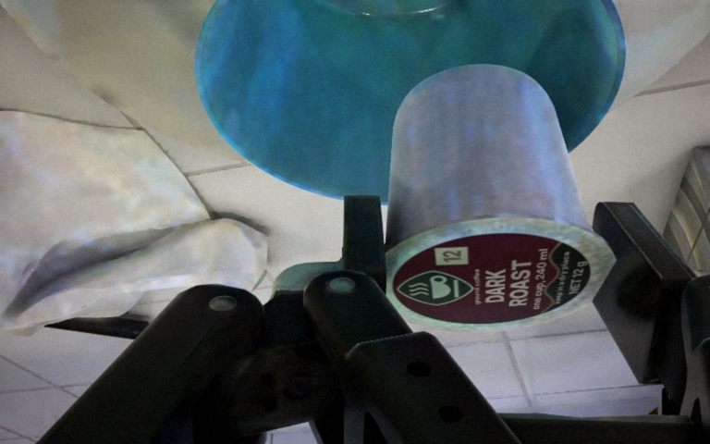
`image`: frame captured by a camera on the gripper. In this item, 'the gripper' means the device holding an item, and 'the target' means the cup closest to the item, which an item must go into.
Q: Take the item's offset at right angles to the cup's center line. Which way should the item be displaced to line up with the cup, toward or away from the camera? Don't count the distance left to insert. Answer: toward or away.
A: toward

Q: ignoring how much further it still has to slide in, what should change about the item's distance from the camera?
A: make it closer

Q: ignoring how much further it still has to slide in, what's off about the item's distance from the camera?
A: it's too far

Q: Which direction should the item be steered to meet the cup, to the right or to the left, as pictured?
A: It should be steered to the left.
